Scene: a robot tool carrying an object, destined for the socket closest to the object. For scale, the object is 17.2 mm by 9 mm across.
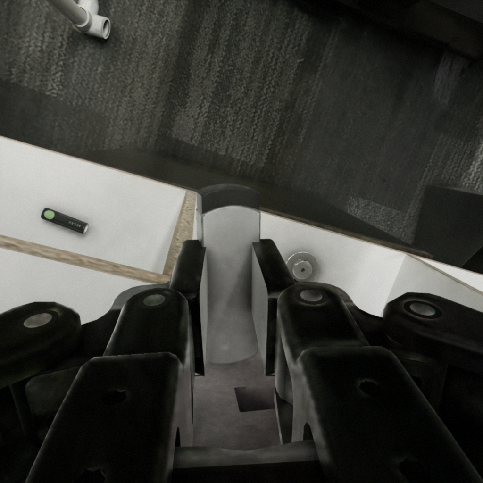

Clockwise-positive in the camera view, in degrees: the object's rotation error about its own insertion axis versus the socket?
-7°
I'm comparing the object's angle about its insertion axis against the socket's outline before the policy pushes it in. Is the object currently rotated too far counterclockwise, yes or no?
Yes.
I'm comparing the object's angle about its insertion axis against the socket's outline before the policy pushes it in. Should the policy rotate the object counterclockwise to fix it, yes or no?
No.
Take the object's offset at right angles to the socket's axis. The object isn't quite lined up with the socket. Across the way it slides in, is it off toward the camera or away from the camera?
away
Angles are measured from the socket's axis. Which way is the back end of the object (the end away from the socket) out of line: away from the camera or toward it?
Toward it
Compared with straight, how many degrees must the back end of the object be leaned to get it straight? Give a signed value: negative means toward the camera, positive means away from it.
+2°
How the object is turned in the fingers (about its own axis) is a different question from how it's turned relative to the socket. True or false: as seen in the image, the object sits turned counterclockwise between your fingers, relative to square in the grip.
True
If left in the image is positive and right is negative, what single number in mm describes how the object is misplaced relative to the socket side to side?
+12.6 mm
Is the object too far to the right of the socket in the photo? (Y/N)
N
